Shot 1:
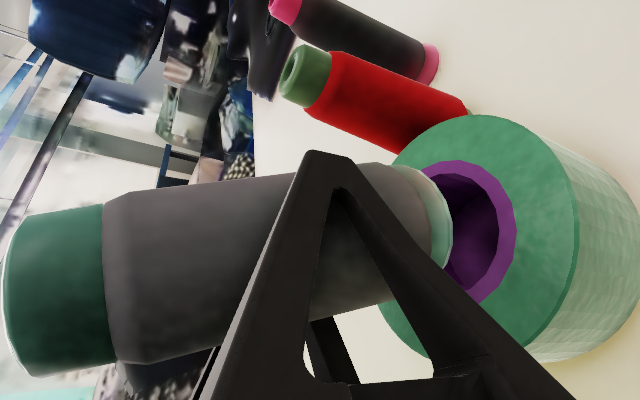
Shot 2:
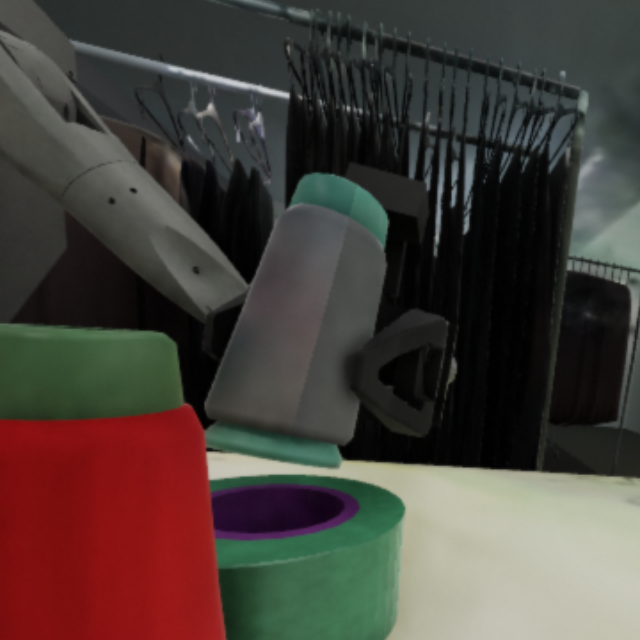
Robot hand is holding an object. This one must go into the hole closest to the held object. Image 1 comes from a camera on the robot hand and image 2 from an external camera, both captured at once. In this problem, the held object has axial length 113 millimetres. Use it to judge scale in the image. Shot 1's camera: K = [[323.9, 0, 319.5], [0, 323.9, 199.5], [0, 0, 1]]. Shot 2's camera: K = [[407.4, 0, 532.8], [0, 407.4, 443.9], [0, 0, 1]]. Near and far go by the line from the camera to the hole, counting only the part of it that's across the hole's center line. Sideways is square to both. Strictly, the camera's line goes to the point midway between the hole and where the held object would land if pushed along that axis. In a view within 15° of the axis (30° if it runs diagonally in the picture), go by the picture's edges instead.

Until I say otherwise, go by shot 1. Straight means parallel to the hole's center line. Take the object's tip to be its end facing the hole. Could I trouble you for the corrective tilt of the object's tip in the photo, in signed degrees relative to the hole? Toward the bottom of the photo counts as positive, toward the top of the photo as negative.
+15°
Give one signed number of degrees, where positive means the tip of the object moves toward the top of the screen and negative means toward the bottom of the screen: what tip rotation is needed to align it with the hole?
-15
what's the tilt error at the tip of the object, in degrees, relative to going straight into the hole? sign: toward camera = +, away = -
-3°
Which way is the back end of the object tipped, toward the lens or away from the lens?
Toward the lens
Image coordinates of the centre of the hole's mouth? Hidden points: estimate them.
(437, 232)
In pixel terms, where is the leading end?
(400, 224)
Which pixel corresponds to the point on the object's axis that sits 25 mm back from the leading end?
(348, 232)
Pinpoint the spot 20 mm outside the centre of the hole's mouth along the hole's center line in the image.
(402, 224)
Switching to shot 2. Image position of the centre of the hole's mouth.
(273, 507)
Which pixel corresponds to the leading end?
(274, 456)
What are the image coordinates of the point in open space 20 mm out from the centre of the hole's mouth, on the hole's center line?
(274, 459)
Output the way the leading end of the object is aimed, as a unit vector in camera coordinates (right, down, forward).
[-0.20, 0.98, -0.09]
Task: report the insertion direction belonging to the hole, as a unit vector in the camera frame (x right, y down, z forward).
[-0.11, 0.98, 0.17]
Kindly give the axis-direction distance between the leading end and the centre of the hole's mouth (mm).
20.9
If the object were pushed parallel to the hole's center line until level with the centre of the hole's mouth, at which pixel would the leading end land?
(273, 507)
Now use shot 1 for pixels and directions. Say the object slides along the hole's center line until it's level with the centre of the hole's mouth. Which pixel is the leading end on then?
(437, 232)
